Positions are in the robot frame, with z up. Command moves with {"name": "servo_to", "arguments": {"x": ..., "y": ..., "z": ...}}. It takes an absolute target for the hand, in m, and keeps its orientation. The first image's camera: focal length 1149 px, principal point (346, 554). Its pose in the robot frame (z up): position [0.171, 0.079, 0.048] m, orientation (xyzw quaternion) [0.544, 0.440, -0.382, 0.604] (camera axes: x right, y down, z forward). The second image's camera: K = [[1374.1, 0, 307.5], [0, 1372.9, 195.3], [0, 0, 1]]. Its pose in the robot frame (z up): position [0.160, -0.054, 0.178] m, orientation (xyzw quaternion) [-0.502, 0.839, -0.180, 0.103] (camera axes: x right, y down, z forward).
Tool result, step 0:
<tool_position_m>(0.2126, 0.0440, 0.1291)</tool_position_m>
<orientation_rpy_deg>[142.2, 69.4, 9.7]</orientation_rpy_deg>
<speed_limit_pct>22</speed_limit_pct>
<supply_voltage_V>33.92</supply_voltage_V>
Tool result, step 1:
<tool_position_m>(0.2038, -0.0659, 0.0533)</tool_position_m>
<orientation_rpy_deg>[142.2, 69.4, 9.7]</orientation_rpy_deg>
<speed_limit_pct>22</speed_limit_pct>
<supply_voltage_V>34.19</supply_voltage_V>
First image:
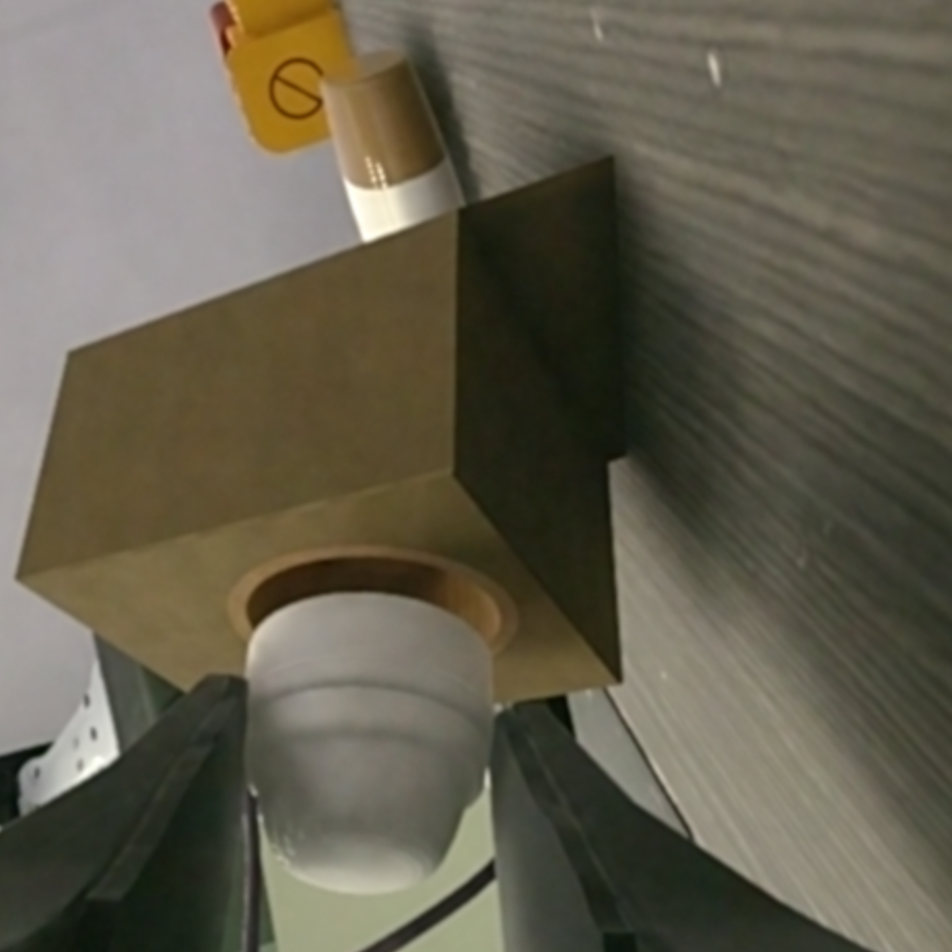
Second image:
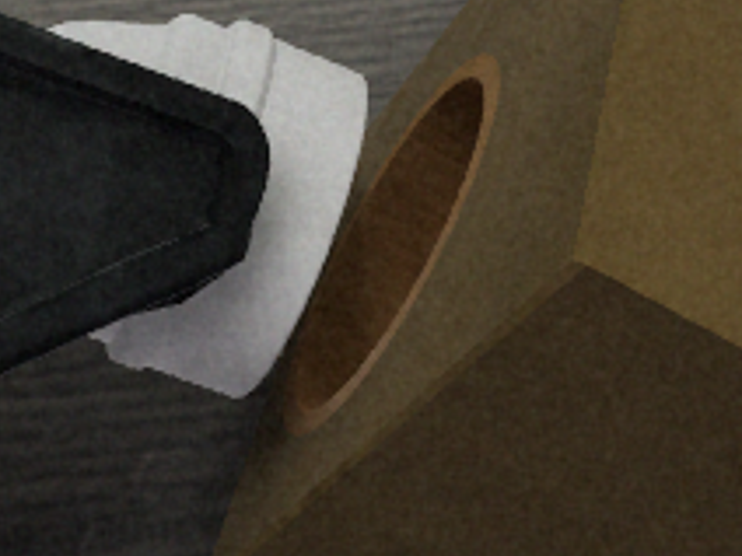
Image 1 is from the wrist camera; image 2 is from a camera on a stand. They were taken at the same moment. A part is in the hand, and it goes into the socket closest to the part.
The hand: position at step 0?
(0.2126, 0.0440, 0.1291)
